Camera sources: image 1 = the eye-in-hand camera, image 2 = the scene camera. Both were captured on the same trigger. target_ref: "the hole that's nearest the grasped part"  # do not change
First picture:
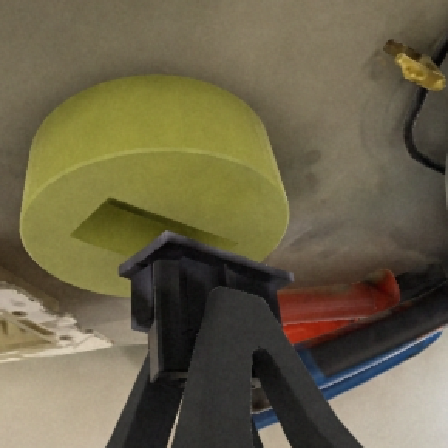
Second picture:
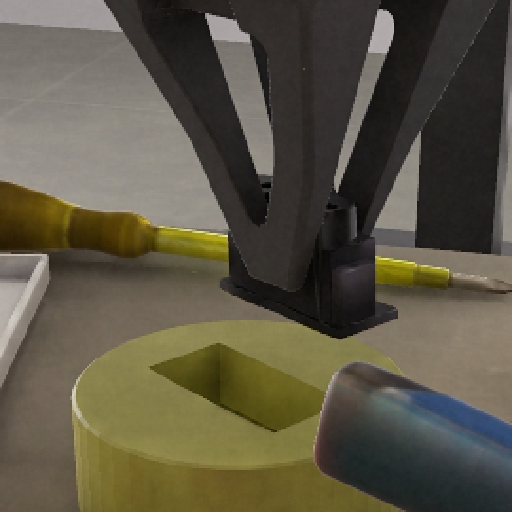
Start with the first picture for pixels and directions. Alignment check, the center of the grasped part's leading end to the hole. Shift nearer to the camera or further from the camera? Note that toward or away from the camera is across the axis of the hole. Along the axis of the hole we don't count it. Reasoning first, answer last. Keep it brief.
The first picture: leading end at (209, 271), hole at (156, 241)
The second picture: leading end at (306, 303), hole at (244, 384)
Let g be the gap along the axis, d the offset away from the first picture's camera, and s the offset to the right in the first picture
s ≈ 12.7 mm
In the first picture it looks 8.2 mm out along the axis: 0.85 g + 0.52 d - 0.03 s = 8.2
In the second picture it looks 18.3 mm out along the axis: 0.9 g - 0.44 d - 0.06 s = 18.3
Solving: g = 16.3 mm, d = -10.1 mm
=> further

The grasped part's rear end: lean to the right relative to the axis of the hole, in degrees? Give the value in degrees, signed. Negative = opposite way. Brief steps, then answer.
Leading end at (209, 271)
10 mm back along its center line: (215, 309)
If it were straight, that would be at (215, 309)
The difference has a component of 0.5 px to the left
At about 4.43 px/mm, that's 0.5 / 4.43 = 0.1 mm
Its rear end leans asin(0.1 / 10) = 1° that way, so its leading end points to the right
=> -1

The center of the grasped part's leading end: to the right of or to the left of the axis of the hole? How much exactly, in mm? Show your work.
Leading end at (209, 271), hole at (156, 241)
Gap along the axis ≈ 16.3 mm
Pushed straight in, it lands at (201, 215)
Its miss has a component of 48.0 px to the right
Scale that way ≈ 3.78 px/mm
Offset = 48.0 / 3.78 = 12.7 mm
=> 12.7 mm right
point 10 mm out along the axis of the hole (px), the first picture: (158, 273)
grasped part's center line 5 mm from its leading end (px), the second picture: (306, 283)
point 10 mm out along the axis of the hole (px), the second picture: (244, 344)
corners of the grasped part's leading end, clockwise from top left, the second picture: (217, 289), (278, 270), (398, 318), (337, 341)
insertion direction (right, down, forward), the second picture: [-0.07, 0.92, 0.39]
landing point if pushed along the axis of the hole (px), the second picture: (305, 368)

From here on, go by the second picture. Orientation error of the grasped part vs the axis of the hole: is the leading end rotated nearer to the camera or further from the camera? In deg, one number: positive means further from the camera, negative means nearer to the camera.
0

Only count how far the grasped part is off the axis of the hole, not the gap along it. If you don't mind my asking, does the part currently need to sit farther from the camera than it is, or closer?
closer
